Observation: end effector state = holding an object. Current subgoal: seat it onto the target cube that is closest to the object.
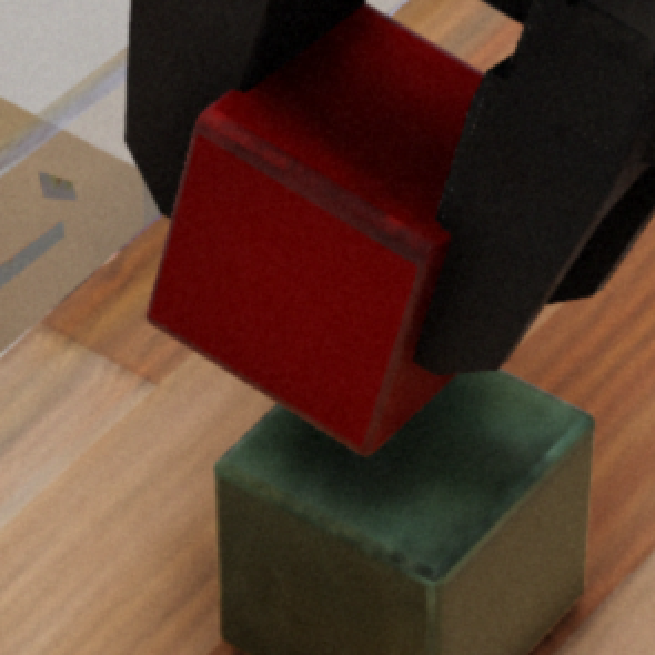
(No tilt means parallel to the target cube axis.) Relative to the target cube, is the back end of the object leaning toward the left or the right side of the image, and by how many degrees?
Toward the right side, 12 degrees

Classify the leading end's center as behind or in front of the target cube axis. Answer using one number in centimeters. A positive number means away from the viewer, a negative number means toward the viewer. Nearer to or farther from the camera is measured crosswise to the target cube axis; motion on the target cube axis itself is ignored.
0.6

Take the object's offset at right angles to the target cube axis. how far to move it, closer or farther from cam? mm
closer, 6 mm

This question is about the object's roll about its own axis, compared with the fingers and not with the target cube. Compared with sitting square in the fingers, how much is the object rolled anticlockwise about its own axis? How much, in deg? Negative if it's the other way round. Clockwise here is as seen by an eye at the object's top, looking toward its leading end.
1

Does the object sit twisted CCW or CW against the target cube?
It sits twisted 2° CCW.

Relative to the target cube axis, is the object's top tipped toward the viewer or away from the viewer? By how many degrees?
2° away

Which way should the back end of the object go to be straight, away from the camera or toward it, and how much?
Toward the camera, 2 degrees.
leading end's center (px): [329, 326]
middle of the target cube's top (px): [406, 437]
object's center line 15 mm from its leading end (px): [360, 221]
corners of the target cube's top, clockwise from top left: [207, 462], [375, 299], [601, 413], [439, 584]
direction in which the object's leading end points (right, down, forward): [-0.27, 0.71, 0.66]
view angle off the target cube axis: 44°
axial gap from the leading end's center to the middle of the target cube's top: 1.0 cm
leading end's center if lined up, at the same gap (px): [407, 369]
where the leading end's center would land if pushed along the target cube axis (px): [329, 394]
